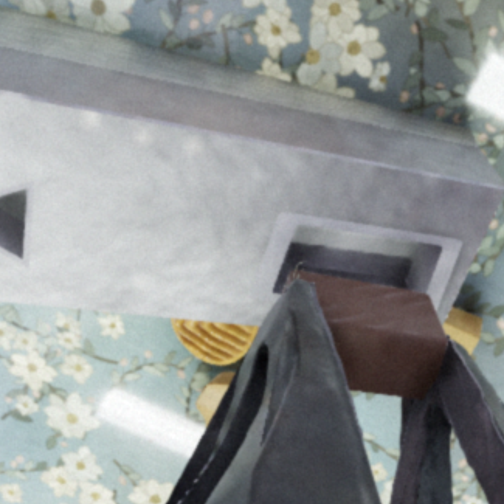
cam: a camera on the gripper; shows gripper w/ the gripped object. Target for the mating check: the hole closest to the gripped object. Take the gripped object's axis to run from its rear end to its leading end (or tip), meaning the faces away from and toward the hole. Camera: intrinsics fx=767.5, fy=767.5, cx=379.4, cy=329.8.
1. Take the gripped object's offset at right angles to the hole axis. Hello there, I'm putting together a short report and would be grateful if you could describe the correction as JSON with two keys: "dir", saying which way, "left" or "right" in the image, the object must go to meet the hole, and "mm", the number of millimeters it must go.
{"dir": "right", "mm": 4.8}
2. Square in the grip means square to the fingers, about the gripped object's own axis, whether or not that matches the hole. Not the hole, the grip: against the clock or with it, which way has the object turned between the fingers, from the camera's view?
against
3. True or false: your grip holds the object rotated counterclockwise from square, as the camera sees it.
True
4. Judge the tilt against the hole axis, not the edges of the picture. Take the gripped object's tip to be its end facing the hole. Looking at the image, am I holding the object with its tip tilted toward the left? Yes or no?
No
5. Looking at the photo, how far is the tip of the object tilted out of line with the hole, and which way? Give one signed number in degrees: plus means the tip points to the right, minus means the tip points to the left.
2°
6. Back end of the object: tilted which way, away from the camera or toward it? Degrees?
Toward the camera, 7°
